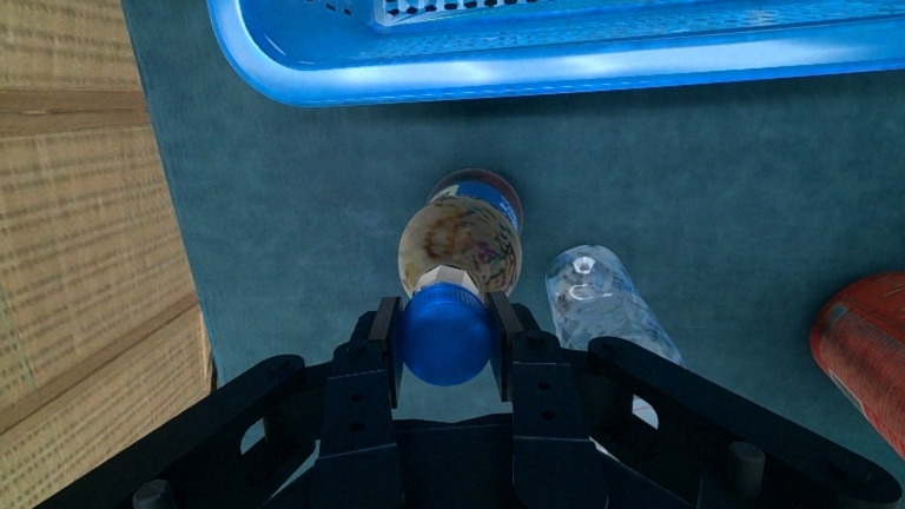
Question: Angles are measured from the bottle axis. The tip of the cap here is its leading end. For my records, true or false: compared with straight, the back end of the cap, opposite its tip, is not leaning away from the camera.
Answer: True
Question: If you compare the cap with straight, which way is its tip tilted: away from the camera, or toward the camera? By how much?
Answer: Away from the camera, 8 degrees
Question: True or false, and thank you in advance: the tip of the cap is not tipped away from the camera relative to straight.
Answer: False
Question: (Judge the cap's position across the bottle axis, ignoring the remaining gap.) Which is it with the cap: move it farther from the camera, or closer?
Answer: Move it closer to the camera, 1 mm.
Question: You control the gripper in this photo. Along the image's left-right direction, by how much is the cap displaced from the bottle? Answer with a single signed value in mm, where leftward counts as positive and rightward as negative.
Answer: -3 mm
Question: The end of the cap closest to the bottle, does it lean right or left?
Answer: It leans left.
